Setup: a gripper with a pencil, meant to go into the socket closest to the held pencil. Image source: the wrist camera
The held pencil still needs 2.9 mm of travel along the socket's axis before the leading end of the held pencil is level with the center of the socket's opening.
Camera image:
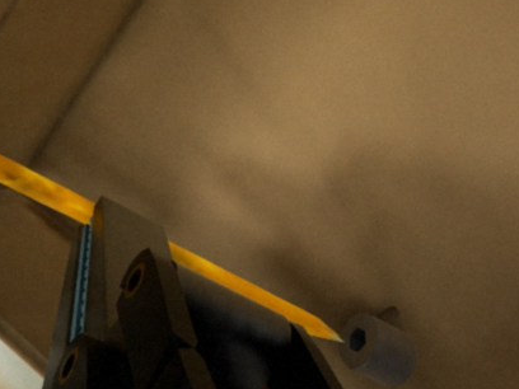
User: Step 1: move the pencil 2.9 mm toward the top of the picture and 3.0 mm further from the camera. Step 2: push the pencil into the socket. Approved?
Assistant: No. That move goes the wrong way. Swing the pencil's back end 7° further from the camera, pivoting on its leading end. Move the pencil 2.9 mm toward the top of the picture and 3.0 mm nearer to the camera. Then push it straight in.
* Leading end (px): (344, 341)
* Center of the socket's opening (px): (357, 339)
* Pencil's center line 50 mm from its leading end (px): (251, 294)
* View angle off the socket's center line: 51°
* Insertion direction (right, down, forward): [0.83, 0.50, 0.26]
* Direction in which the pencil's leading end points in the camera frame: [0.78, 0.51, 0.37]
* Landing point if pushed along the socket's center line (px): (350, 344)
